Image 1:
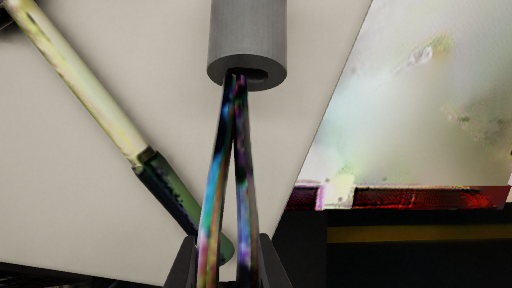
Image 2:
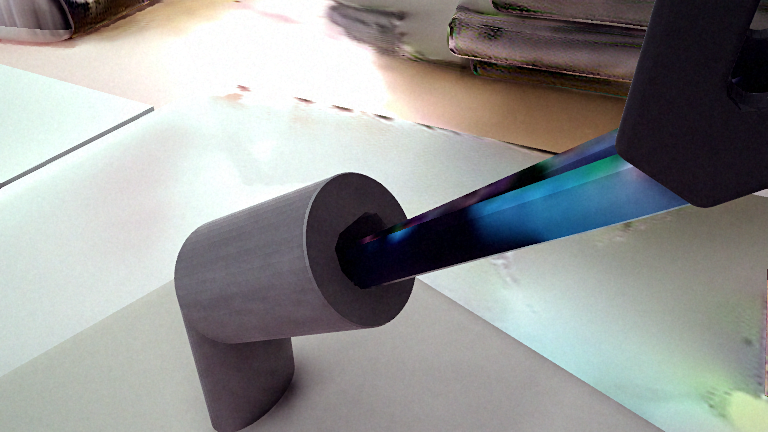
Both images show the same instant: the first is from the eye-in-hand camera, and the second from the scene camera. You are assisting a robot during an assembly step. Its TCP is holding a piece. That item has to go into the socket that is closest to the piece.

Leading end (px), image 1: (235, 79)
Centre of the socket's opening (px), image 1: (246, 75)
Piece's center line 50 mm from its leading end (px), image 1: (231, 181)
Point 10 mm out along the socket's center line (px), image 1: (246, 94)
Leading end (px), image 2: (363, 265)
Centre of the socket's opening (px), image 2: (366, 248)
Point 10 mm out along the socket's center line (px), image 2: (396, 240)
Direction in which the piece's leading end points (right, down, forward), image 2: [-0.67, 0.29, 0.68]
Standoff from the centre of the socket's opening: 1.8 mm
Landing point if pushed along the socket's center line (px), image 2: (357, 266)
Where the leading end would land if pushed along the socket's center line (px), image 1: (235, 76)
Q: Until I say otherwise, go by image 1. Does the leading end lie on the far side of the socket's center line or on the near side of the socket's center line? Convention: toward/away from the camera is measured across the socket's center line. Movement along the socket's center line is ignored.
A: Far side
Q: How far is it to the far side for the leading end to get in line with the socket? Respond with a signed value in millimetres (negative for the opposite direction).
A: -1.6
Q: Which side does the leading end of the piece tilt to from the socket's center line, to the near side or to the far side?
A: Far side
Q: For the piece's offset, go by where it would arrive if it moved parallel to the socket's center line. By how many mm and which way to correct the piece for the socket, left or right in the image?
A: 5.4 mm right
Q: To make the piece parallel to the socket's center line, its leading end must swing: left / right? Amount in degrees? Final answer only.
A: Right, 0.3°
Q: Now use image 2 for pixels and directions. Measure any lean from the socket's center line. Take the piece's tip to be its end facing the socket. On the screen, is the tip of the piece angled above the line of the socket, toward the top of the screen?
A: No
